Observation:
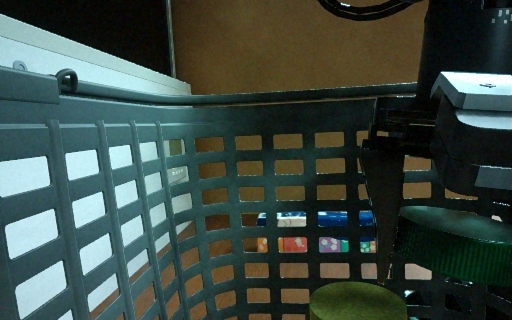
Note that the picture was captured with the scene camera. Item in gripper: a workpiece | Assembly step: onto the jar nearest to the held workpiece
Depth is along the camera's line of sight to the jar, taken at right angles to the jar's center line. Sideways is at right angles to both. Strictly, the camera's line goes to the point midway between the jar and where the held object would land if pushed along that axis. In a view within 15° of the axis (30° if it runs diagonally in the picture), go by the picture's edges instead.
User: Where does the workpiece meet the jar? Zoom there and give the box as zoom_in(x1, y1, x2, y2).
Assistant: zoom_in(212, 20, 512, 320)
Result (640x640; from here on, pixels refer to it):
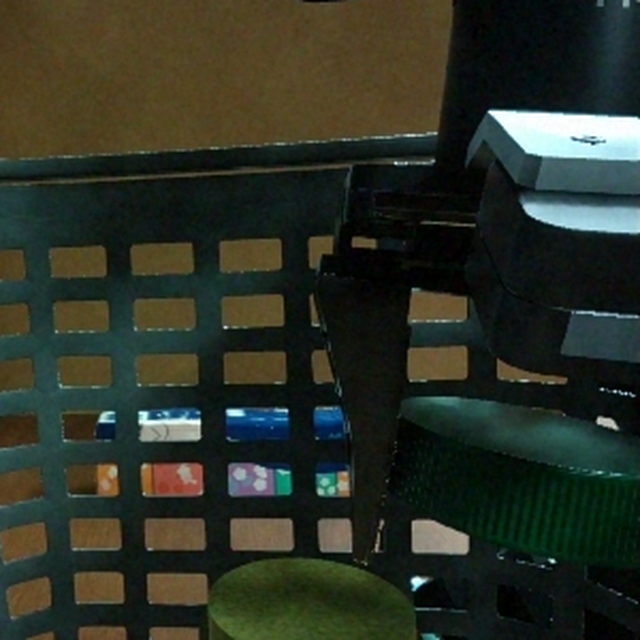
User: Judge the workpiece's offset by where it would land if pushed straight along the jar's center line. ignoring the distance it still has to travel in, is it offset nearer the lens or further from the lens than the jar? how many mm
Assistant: nearer the lens, 2.7 mm
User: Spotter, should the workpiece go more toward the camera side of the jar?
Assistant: No
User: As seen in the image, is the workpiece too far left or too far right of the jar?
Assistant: Too far right
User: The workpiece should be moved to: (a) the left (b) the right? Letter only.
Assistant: a
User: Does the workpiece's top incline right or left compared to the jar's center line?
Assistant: Right
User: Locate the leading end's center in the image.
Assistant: (514, 505)
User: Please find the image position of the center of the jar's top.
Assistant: (307, 602)
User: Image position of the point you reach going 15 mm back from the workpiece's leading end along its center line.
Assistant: (524, 449)
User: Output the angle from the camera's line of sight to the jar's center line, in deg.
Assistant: 62
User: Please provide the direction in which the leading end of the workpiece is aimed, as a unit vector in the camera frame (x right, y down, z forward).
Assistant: [-0.09, 0.99, 0.12]
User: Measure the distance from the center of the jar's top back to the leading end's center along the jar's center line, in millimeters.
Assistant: 36.5
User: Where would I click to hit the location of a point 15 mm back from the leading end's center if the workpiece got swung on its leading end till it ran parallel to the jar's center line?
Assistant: (515, 448)
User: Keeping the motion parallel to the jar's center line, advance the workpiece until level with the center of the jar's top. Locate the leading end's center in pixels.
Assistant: (514, 639)
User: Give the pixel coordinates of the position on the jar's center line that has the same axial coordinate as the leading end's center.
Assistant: (304, 482)
